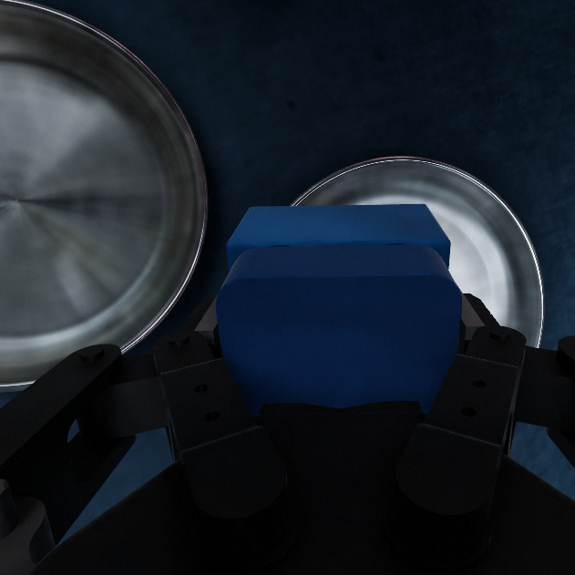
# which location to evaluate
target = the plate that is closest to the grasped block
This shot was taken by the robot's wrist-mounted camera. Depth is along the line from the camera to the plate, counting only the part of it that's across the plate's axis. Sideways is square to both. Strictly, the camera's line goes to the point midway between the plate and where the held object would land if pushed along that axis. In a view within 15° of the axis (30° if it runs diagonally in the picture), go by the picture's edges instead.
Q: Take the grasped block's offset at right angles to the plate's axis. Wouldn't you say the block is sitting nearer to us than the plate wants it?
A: Yes
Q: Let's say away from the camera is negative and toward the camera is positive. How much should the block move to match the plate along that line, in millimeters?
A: -39.0 mm
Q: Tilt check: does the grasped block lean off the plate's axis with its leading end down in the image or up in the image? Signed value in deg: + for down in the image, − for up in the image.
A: -22
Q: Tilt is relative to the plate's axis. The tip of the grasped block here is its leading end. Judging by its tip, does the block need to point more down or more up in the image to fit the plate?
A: down
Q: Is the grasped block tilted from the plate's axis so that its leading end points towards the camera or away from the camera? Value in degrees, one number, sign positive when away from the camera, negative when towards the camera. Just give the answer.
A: 2
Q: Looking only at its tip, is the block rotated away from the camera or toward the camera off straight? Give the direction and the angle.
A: Away from the camera, 2°
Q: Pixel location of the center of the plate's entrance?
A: (406, 319)
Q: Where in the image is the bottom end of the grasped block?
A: (339, 285)
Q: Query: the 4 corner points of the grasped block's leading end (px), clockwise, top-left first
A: (248, 206), (427, 203), (418, 355), (262, 357)
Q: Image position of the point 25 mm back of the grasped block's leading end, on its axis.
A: (339, 320)
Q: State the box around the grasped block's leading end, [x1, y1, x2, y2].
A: [248, 203, 427, 357]
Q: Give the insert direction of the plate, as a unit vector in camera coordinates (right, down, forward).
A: [-0.24, -0.06, 0.97]
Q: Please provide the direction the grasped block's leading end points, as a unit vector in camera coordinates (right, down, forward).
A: [0.00, -0.37, 0.93]
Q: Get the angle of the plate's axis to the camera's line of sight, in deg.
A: 25
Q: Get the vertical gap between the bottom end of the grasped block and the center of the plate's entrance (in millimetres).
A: 19.1
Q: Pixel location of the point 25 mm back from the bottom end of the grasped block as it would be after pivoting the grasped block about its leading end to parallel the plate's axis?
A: (357, 296)
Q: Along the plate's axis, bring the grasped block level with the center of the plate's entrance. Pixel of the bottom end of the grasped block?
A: (328, 279)
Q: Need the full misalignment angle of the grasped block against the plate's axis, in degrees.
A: 22
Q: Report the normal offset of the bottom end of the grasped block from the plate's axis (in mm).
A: 39.0
